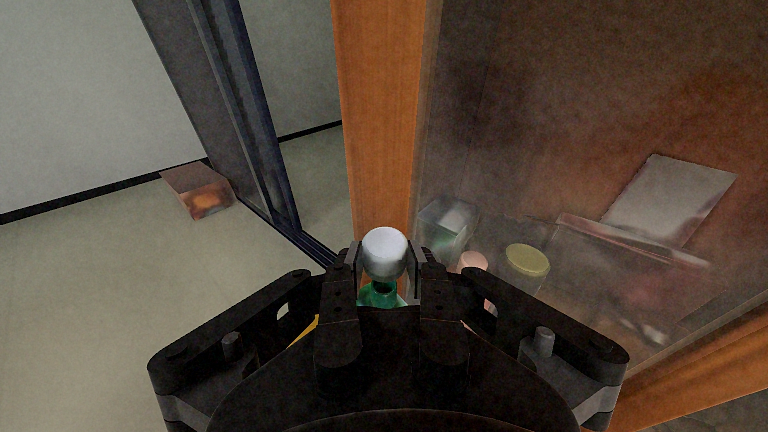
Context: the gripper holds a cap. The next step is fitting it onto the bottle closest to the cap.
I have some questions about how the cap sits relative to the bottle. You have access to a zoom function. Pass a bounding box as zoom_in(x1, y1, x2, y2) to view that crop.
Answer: zoom_in(330, 210, 460, 340)
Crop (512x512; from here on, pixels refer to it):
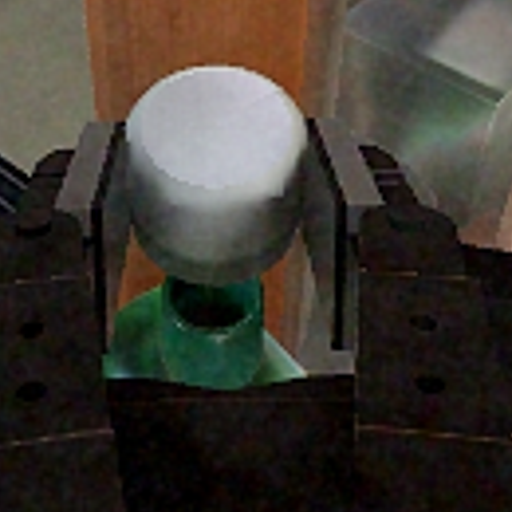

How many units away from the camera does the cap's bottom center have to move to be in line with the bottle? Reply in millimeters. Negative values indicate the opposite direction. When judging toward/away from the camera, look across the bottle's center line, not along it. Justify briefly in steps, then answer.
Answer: Bottom at [215, 209], bottle at [212, 292]
Gap along the axis ≈ 35.9 mm
Pushed straight on, it lands at [214, 325]
Its miss has a component of 32.9 px closer to the camera
Scale that way ≈ 4.08 px/mm
Offset = 32.9 / 4.08 = 8.1 mm
So: 8.1
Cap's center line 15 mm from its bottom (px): [215, 158]
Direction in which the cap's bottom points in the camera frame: [0.00, 0.72, 0.69]
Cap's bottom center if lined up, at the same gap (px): [213, 176]
